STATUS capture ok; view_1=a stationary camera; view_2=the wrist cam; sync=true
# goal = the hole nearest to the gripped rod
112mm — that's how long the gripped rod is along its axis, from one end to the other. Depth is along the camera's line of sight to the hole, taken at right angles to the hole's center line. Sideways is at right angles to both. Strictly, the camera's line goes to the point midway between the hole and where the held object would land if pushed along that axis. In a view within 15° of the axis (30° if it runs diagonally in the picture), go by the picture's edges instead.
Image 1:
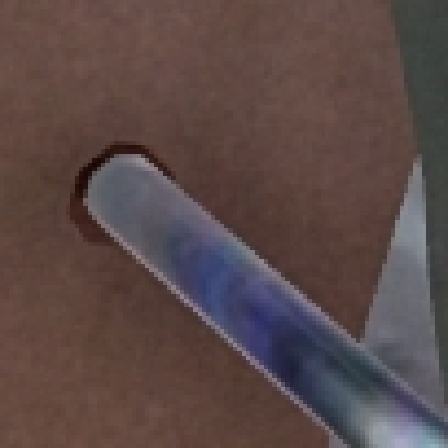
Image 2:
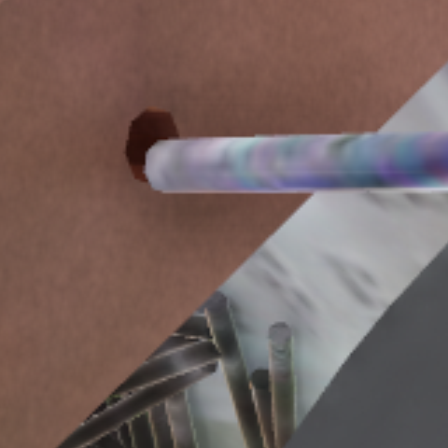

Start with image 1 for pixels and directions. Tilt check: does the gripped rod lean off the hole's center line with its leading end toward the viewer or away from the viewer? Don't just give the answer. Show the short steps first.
If it were straight, the gripped rod would be seen about 38° from end-on
It's seen about 44° from end-on
Its tail end leans 44 - 38 = 6° away from the viewer, so its leading end points toward the viewer
=> Toward
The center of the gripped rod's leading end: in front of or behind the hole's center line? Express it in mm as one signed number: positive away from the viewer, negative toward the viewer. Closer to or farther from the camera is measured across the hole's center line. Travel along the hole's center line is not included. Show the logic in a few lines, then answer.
Image 1: leading end at (118, 188), hole at (121, 193)
Image 2: leading end at (162, 166), hole at (152, 145)
Let g be the gap along the axis, d the offset away from image 1's camera, and s the offset downward in image 1
s ≈ -0.1 mm
In image 1 it looks -0.4 mm out along the axis: 0.62 g + 0.78 d = -0.4
In image 2 it looks 1.8 mm across the axis (down is positive): -1.0 d - 0.02 s = 1.8
Solving: g = 1.6 mm, d = -1.8 mm
=> -1.8
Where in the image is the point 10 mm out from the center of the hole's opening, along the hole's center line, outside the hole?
(198, 268)
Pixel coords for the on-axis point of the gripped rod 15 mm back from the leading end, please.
(256, 309)
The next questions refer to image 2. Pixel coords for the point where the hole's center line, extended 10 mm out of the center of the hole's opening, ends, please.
(233, 154)
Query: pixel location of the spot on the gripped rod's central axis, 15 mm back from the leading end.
(285, 164)
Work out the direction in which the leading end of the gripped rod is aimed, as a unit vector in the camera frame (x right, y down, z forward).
[-0.71, 0.16, 0.69]
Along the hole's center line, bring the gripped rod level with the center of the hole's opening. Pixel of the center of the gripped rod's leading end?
(150, 164)
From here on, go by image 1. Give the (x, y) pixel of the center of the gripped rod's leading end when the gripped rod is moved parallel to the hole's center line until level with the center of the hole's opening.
(106, 176)
